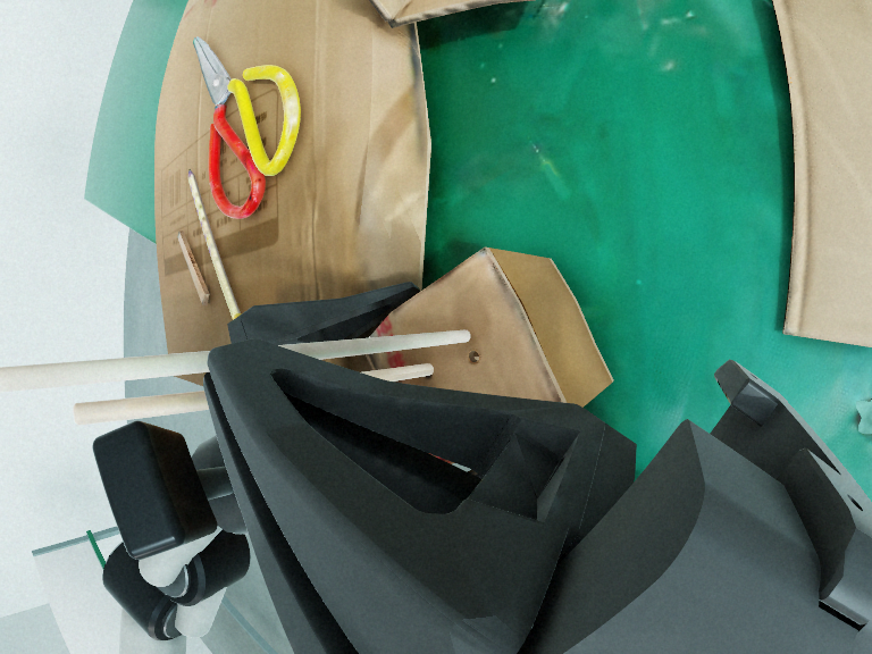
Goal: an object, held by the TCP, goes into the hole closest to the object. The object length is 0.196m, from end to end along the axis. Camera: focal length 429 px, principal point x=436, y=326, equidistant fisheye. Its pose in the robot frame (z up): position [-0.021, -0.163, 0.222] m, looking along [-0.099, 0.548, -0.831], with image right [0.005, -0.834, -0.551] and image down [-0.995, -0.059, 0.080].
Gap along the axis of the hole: 1 mm
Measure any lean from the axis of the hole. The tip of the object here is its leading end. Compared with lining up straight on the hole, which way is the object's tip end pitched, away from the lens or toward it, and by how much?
Toward the lens, 3°
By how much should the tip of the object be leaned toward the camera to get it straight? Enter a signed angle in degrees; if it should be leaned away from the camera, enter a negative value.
-3°
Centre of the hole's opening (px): x=473, y=356
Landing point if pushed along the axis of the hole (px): x=467, y=335
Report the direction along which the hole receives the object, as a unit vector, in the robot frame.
[0.00, 0.00, -1.00]
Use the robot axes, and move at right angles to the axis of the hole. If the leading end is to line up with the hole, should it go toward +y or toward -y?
-y
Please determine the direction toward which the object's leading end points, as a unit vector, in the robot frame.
[-0.04, -0.07, -1.00]
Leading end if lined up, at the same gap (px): x=473, y=356
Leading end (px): x=466, y=335
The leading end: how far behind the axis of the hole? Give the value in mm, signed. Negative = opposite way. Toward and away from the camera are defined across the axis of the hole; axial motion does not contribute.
1
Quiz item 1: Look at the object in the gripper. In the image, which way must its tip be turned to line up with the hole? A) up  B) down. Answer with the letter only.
A
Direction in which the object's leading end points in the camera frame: [0.60, -0.04, 0.80]
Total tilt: 4 deg
